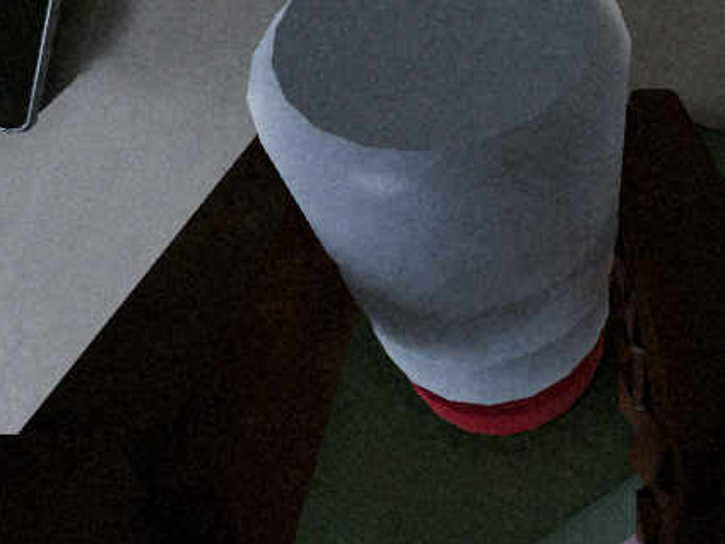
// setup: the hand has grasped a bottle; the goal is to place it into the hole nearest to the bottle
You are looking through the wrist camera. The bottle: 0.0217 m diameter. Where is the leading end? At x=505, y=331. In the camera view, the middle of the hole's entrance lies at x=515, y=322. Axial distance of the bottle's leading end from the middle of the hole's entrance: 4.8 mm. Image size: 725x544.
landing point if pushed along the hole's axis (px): x=518, y=347
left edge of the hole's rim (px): x=417, y=330
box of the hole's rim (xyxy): [417, 230, 616, 433]
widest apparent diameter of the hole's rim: 214 px
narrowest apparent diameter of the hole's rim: 187 px
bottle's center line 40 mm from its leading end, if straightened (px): x=314, y=95
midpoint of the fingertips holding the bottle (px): x=488, y=156
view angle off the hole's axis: 27 degrees

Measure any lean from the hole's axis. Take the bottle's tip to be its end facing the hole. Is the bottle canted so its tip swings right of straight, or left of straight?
Left
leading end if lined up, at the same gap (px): x=502, y=306

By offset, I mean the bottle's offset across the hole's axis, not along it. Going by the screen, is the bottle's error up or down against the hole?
The error is down on the screen.
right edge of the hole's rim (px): x=618, y=313

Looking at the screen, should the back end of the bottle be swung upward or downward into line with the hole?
downward
